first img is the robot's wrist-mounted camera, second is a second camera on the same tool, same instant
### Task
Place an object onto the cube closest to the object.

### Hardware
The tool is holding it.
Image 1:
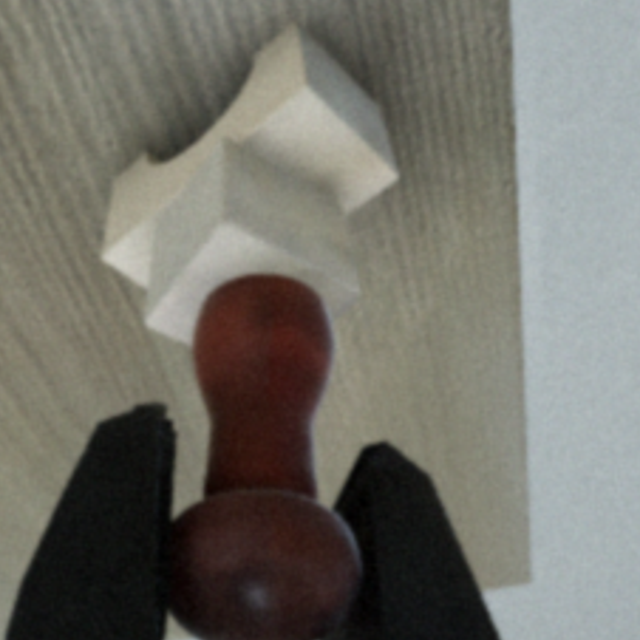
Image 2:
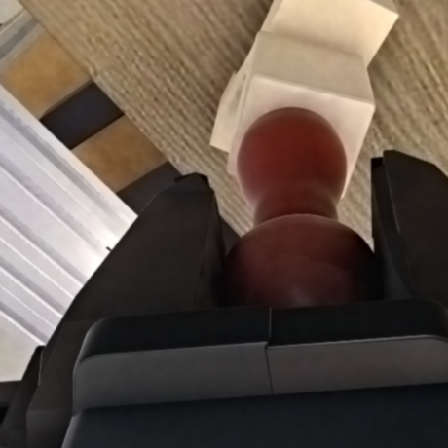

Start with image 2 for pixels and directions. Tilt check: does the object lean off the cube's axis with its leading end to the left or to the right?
Left
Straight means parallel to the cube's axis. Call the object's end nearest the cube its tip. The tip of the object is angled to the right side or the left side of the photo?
It is angled to the left side.
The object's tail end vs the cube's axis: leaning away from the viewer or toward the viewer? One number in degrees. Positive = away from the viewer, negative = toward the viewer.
-3
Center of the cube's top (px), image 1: (251, 311)
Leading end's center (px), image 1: (264, 319)
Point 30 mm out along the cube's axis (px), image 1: (257, 447)
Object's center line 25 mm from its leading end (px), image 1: (261, 434)
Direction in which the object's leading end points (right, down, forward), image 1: [0.01, -0.68, 0.74]
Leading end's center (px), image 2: (290, 151)
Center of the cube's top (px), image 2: (299, 142)
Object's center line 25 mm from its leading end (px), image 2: (295, 213)
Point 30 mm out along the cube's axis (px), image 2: (299, 224)
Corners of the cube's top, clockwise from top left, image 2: (250, 74), (380, 106), (342, 202), (224, 176)
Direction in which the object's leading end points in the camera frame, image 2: [-0.04, -0.46, 0.88]
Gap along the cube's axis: 2.3 mm
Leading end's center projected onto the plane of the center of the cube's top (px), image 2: (290, 145)
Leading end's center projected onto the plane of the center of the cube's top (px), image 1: (263, 310)
